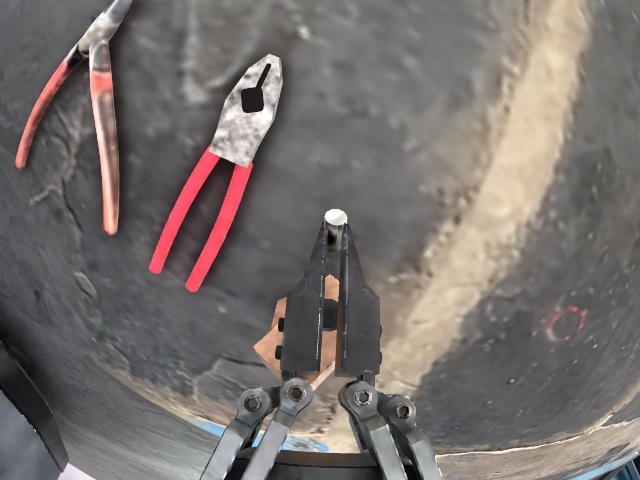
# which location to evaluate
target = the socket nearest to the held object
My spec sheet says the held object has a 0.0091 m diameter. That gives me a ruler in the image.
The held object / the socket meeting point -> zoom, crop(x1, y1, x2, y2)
crop(240, 160, 430, 350)
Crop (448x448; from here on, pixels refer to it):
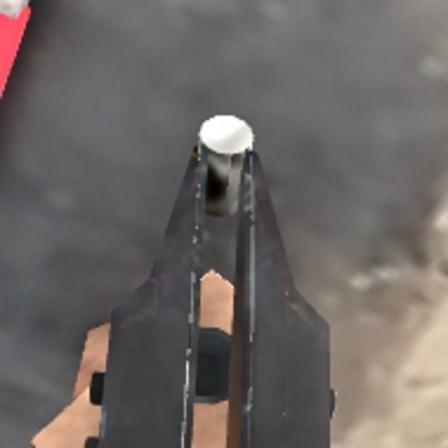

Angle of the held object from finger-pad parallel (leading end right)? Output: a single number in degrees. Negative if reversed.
1

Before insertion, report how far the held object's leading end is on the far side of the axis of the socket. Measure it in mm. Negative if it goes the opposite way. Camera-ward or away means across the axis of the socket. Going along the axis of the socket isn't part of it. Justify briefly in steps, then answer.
Leading end at (218, 198), socket at (206, 364)
Gap along the axis ≈ 33.1 mm
Pushed straight in, it lands at (209, 281)
Its miss has a component of 82.9 px farther from the camera
Scale that way ≈ 4.05 px/mm
Offset = 82.9 / 4.05 = 20.5 mm
Answer: 20.5

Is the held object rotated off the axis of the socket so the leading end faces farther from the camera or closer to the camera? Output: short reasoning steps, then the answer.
Leading end at (218, 198)
10 mm back along its center line: (222, 163)
If it were straight, that would be at (221, 166)
The difference has a component of 2.5 px farther from the camera
At about 4.39 px/mm, that's 2.5 / 4.39 = 0.6 mm
Its tail end leans asin(0.6 / 10) = 3° that way, so its leading end points closer to the camera
Answer: Closer

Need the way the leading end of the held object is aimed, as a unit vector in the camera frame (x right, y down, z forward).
[-0.05, 0.63, 0.78]

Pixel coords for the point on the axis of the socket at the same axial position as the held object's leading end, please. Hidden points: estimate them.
(216, 294)
